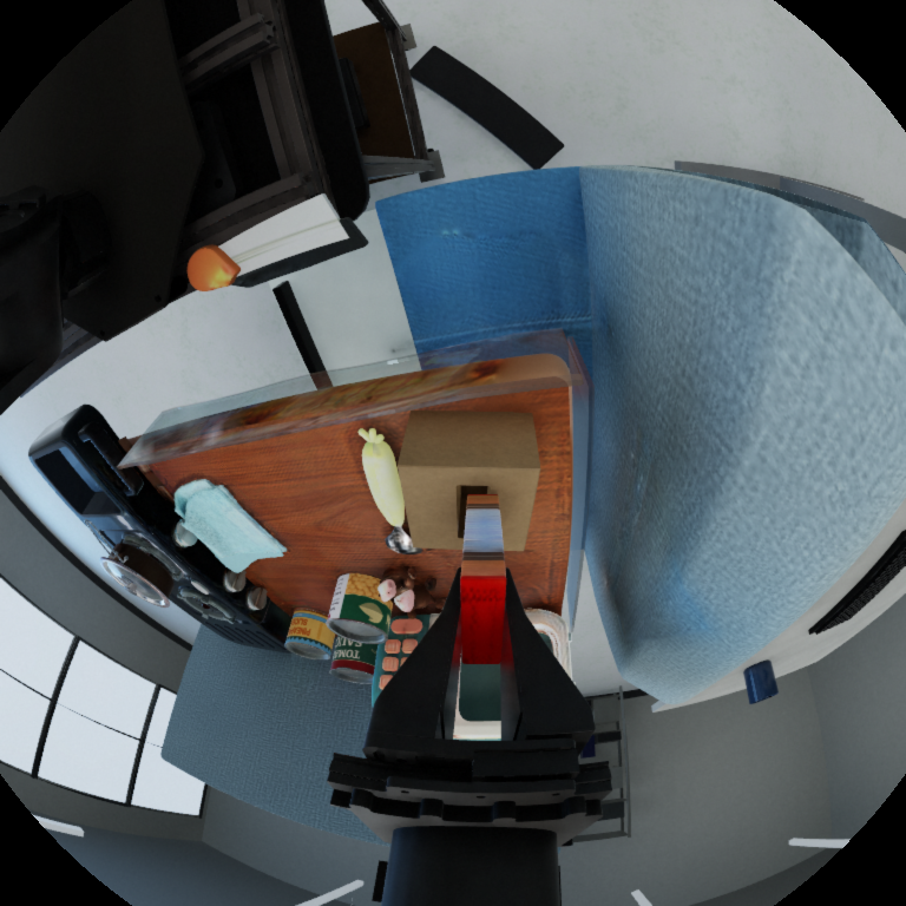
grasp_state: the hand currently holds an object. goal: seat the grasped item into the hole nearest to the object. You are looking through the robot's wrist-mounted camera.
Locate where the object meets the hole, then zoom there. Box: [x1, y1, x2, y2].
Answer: [330, 390, 660, 720]
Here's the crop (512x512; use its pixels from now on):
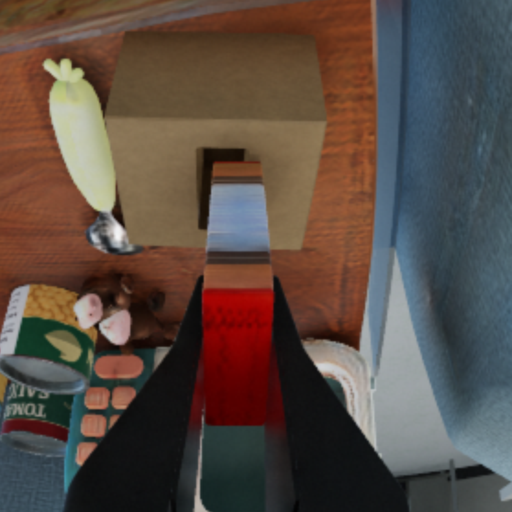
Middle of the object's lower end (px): (237, 221)
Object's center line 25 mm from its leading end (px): (237, 259)
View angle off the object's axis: 30 degrees
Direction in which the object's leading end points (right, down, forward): [0.07, -0.31, 0.95]
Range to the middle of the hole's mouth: 22.3 cm
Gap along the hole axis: 12.9 mm
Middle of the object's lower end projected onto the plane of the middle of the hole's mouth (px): (237, 193)
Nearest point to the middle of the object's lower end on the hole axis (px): (220, 220)

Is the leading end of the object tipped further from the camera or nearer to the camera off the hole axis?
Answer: Further

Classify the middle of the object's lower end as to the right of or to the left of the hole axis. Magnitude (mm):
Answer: 5.9 mm right

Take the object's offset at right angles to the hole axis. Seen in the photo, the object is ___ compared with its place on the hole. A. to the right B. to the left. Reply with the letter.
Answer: A

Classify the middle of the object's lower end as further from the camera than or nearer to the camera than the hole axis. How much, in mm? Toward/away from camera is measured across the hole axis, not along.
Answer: 0.2 mm nearer
